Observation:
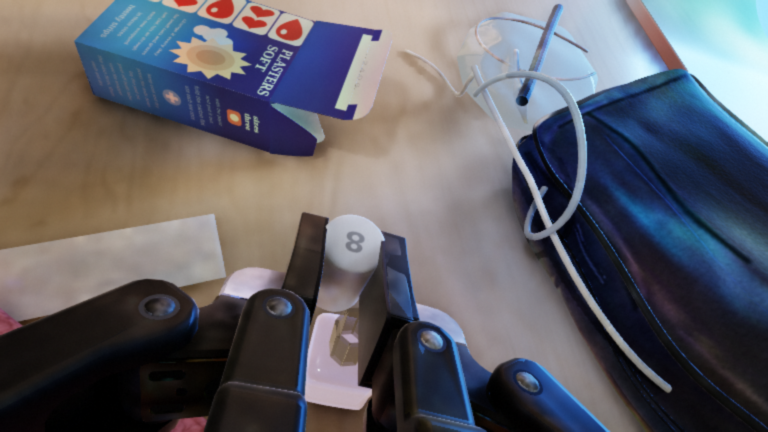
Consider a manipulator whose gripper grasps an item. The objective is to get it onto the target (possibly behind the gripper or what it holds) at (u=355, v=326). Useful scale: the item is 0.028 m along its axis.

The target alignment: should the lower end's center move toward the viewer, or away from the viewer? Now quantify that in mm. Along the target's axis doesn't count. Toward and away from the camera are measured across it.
toward, 7.4 mm
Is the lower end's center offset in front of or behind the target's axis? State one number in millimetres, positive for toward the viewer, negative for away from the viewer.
-7.4
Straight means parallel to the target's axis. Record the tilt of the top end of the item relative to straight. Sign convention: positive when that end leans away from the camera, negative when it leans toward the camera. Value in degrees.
2°
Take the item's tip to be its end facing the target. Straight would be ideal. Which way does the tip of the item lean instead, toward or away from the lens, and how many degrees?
Toward the lens, 2°
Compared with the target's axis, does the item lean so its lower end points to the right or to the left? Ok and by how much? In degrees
left, 6°
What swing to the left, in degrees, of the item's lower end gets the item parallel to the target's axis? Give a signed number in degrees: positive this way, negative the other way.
-6
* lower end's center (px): (333, 284)
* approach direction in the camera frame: [-0.18, 0.52, 0.84]
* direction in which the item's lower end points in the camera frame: [-0.29, 0.52, 0.81]
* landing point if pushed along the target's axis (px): (331, 296)
